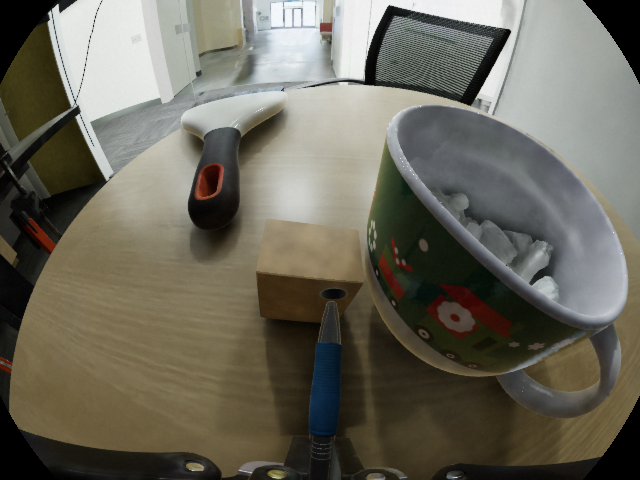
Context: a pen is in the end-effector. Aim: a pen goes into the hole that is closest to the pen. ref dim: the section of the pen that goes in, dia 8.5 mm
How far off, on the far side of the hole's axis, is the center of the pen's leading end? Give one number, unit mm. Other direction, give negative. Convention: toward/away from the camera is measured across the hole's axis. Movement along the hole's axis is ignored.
3.9

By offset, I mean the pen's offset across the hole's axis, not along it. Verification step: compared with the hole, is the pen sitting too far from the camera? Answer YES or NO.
YES

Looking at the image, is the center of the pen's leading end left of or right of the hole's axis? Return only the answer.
left

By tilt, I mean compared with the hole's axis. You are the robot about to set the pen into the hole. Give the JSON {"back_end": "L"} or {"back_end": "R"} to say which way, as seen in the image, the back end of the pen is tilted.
{"back_end": "L"}

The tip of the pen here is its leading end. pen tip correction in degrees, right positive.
-5

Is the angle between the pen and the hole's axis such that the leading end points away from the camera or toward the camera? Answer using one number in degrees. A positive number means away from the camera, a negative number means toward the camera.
-11

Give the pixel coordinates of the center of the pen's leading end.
(331, 302)

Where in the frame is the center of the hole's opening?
(333, 294)

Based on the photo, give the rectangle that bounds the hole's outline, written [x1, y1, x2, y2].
[321, 288, 346, 299]

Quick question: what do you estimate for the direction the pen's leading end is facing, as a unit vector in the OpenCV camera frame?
[0.08, -0.88, 0.47]

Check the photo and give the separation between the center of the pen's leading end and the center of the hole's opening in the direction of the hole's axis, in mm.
1.7 mm

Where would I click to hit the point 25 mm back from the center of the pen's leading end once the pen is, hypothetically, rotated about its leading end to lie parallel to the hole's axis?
(332, 362)

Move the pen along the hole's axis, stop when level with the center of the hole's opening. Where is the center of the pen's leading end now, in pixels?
(331, 298)
